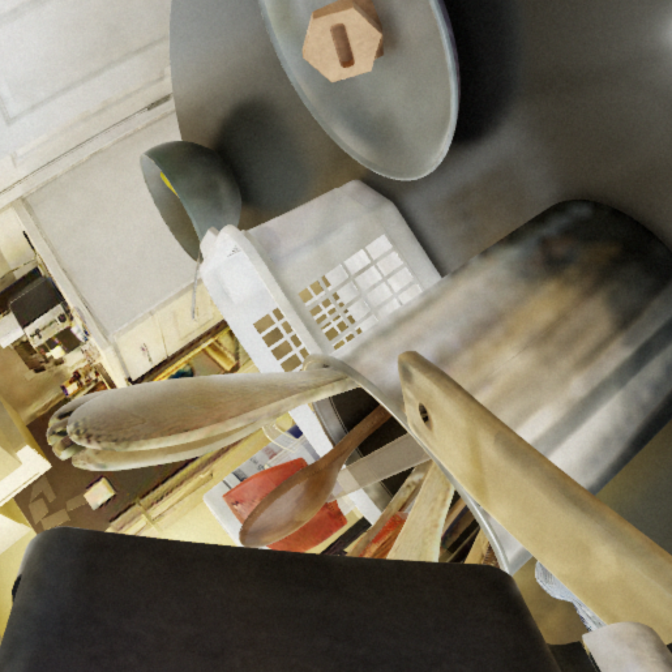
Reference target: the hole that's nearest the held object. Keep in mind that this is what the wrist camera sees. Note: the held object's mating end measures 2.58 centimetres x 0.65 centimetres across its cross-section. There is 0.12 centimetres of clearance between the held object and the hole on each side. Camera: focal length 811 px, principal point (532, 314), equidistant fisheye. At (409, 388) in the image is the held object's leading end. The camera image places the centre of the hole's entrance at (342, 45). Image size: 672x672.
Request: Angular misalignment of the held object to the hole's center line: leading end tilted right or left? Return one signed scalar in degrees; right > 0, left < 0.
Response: -16
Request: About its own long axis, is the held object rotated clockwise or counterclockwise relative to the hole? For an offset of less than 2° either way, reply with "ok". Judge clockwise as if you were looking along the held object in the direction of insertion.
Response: clockwise
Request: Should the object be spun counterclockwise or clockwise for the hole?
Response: Counterclockwise
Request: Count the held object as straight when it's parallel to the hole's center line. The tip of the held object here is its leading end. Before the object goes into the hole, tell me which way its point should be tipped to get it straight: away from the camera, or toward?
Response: Toward
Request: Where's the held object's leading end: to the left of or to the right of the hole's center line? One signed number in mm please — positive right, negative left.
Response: 0
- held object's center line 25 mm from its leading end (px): (445, 424)
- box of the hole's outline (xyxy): [328, 21, 356, 69]
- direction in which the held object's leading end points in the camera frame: [-0.49, -0.29, 0.82]
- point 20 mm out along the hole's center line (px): (344, 57)
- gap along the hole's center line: 282 mm
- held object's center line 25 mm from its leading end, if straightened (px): (424, 453)
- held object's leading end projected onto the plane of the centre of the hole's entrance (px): (342, 44)
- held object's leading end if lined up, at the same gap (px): (410, 389)
